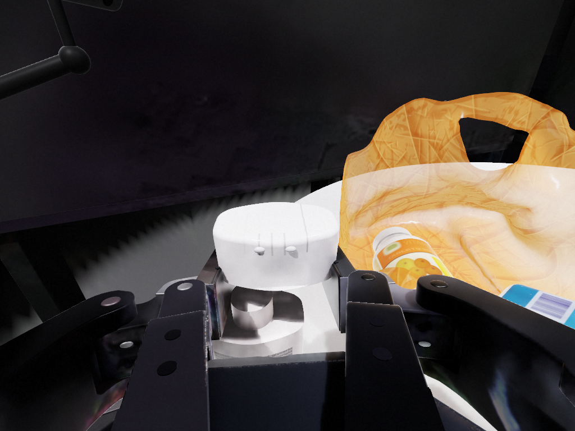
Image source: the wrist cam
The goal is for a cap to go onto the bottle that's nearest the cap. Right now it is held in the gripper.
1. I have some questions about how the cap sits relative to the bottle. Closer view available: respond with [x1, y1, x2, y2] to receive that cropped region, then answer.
[200, 190, 400, 390]
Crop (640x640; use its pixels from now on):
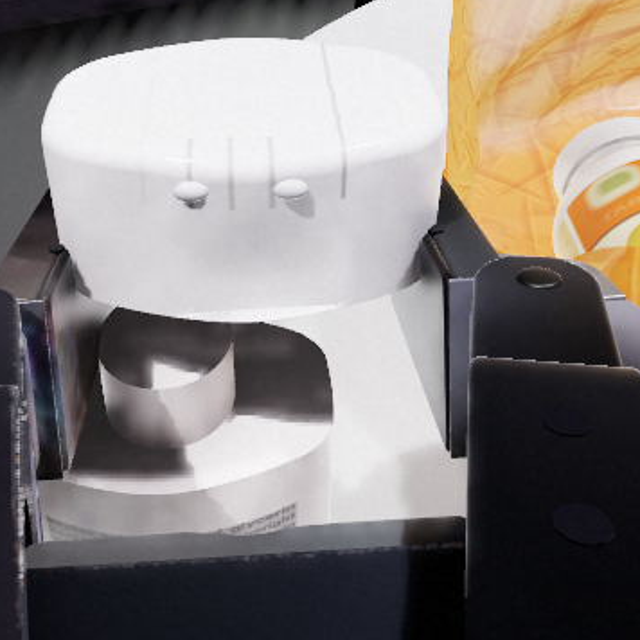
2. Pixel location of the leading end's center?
(249, 237)
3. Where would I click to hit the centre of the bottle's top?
(164, 334)
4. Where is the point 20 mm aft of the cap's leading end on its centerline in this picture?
(245, 100)
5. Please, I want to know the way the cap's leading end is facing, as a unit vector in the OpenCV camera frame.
[0.00, 0.88, 0.47]
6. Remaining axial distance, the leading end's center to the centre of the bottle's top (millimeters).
15 mm
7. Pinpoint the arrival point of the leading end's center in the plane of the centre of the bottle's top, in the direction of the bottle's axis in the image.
(251, 320)
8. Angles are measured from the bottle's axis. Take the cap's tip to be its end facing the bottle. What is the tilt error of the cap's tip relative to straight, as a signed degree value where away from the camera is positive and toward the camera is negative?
-3°
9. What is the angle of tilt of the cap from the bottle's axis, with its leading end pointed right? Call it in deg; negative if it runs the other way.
0
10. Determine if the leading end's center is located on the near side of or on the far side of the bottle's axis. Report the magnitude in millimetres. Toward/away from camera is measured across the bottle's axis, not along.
Far side, 1 mm
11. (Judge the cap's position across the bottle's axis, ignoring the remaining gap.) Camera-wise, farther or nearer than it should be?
Farther
